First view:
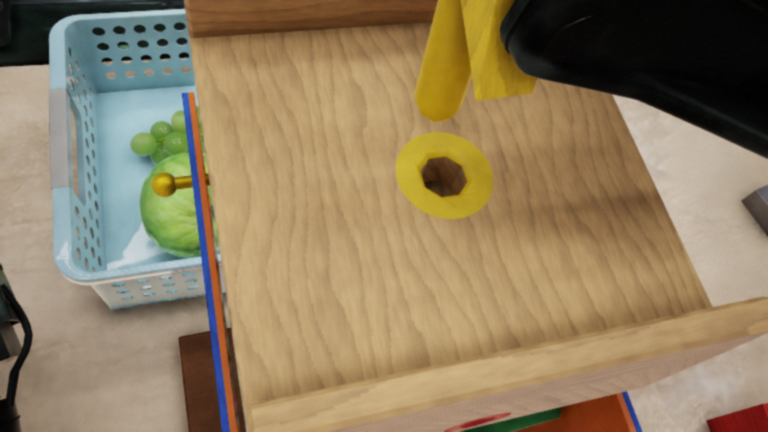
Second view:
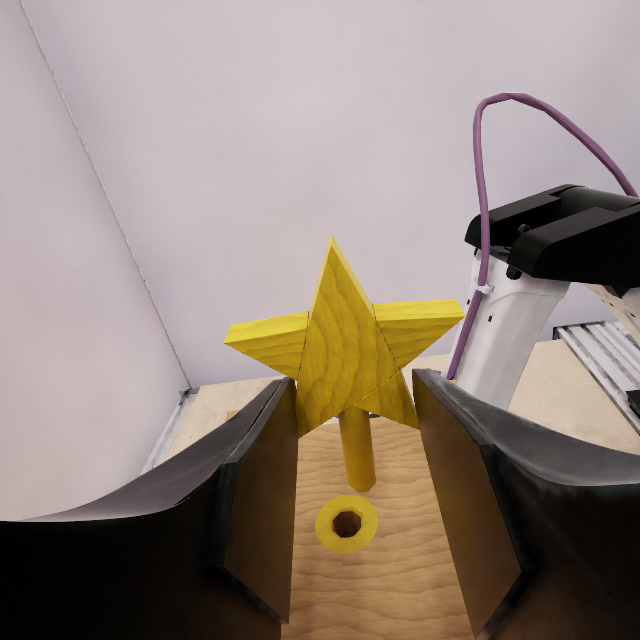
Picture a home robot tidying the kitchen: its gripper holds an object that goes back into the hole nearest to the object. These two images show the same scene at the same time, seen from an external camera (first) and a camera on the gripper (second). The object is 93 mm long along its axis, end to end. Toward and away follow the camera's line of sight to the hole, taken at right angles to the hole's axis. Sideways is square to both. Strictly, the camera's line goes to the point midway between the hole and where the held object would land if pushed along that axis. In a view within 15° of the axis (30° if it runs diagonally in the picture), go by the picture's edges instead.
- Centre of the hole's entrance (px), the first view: (445, 174)
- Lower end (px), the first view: (435, 108)
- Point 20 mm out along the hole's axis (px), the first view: (468, 126)
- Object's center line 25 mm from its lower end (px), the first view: (461, 22)
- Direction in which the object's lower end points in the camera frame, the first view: [-0.13, 0.51, 0.85]
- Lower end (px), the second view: (362, 484)
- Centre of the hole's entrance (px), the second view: (346, 522)
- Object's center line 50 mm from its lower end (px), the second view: (347, 371)
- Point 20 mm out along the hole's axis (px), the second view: (336, 486)
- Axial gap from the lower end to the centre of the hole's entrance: 15 mm
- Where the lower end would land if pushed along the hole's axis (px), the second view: (368, 510)
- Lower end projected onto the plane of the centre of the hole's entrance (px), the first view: (420, 145)

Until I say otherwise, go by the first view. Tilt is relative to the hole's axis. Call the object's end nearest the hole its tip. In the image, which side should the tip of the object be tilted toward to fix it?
Left

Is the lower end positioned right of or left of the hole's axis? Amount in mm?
Left, 8 mm

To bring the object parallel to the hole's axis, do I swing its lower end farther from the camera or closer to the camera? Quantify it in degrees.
Farther, 2 degrees

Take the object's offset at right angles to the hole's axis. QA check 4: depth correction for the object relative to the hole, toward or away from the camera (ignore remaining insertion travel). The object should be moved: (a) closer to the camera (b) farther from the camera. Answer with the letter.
a

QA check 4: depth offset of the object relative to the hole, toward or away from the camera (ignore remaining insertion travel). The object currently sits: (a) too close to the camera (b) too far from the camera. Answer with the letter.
b
